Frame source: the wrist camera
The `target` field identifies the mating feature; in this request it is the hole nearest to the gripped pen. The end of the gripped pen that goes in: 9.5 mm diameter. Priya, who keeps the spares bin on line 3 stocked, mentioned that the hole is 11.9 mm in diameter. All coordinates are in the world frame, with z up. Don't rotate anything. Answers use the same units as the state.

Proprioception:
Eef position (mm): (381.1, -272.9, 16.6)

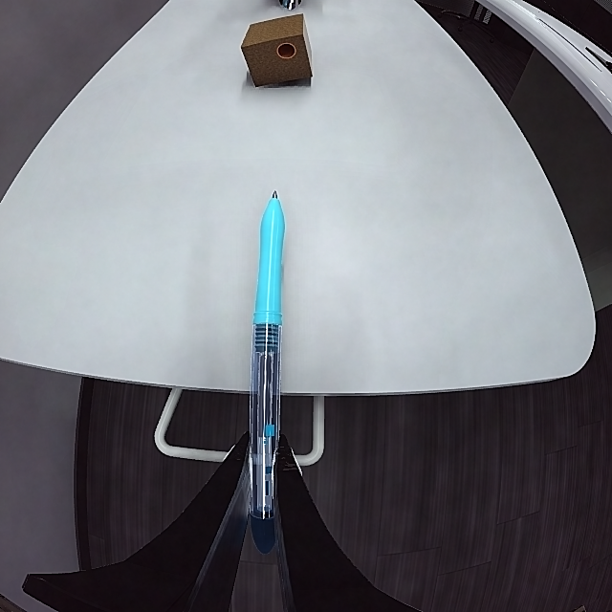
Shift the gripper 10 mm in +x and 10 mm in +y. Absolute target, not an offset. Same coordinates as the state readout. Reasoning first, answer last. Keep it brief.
Now at (381.1, -272.9, 16.6)
Move by (10.0, 10.0, 0.0)
x: 381.1 + 10.0 = 391.1
y: -272.9 + 10.0 = -262.9
z: 16.6 + 0.0 = 16.6
Answer: (391.1, -262.9, 16.6)
